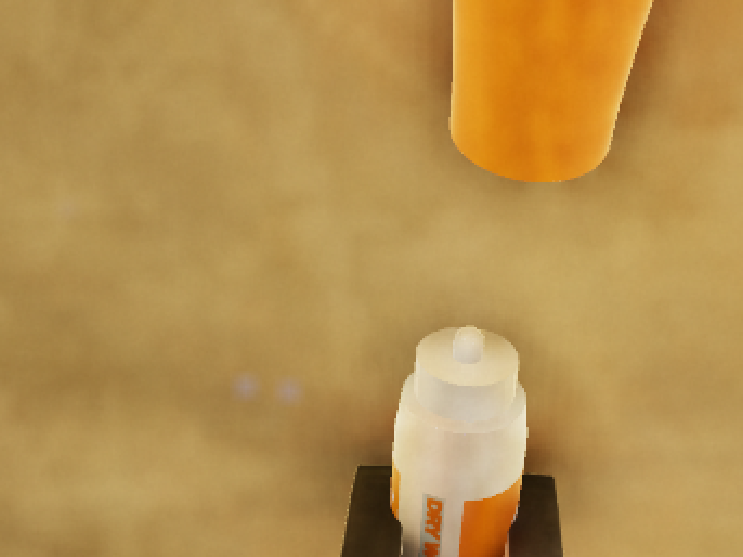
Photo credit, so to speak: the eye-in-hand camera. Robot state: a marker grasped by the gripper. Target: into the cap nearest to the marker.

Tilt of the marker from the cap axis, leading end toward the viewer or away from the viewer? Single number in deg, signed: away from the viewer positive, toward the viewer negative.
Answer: 13
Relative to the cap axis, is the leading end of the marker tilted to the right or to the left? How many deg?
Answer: left, 2°
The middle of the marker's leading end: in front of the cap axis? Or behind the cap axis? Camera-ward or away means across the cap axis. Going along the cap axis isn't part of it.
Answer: behind
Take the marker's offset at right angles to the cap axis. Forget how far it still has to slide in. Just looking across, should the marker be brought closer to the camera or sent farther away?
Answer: closer
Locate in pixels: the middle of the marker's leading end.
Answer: (470, 328)
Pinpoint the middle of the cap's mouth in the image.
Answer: (530, 131)
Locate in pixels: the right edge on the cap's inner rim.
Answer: (602, 141)
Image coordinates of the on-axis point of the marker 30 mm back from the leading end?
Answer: (452, 512)
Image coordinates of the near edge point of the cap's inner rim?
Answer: (524, 176)
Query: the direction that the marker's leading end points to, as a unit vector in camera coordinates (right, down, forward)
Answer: [0.08, -0.85, -0.52]
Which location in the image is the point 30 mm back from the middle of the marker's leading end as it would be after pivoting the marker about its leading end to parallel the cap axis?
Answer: (452, 474)
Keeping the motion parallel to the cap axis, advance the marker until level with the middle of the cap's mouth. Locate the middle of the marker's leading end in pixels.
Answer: (498, 101)
